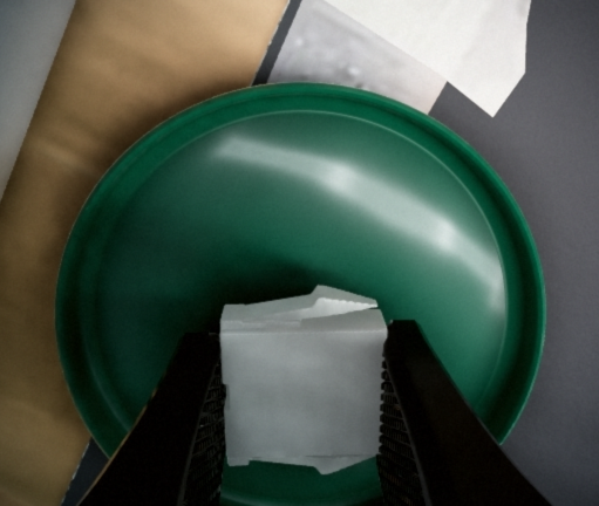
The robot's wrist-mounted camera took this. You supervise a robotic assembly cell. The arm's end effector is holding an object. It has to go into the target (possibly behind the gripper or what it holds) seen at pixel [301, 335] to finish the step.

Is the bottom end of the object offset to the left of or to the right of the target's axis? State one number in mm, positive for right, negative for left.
0.3
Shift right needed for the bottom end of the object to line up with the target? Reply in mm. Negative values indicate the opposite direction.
-0.3
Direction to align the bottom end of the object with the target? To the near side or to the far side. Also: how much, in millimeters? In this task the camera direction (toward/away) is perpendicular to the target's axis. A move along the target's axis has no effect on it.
near side, 4.1 mm
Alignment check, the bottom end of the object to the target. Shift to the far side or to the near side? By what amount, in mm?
near side, 4.1 mm
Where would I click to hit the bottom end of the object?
(304, 370)
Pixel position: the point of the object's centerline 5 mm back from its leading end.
(304, 383)
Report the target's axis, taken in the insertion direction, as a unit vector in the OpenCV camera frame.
[-0.02, -0.26, 0.97]
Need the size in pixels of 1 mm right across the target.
5.6
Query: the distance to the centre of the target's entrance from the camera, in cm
12.8 cm
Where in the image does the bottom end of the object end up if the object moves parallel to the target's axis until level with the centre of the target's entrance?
(303, 356)
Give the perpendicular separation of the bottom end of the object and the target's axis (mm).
4.1 mm
